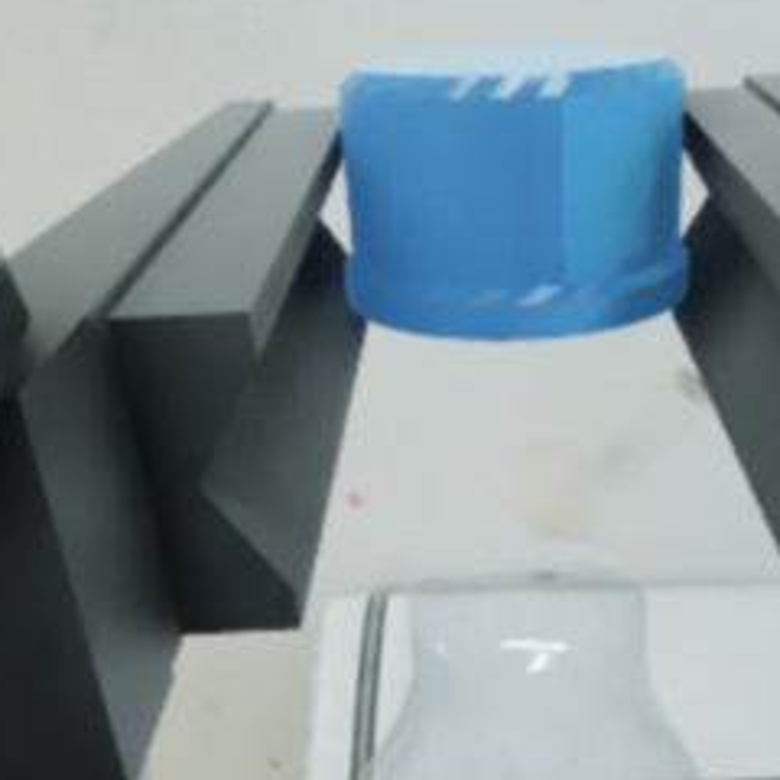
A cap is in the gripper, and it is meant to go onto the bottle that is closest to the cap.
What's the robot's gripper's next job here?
Shift the cap 2.4 mm toward the viewer. Then push it straight on.
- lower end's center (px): (517, 286)
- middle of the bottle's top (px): (526, 596)
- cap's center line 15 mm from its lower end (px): (511, 127)
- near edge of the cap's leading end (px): (518, 342)
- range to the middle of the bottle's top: 11.8 cm
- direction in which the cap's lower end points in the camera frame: [0.04, 0.91, 0.41]
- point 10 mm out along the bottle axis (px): (524, 515)
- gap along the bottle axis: 33.9 mm
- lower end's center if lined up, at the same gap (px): (517, 293)
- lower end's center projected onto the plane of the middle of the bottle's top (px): (526, 585)
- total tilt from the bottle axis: 0 degrees
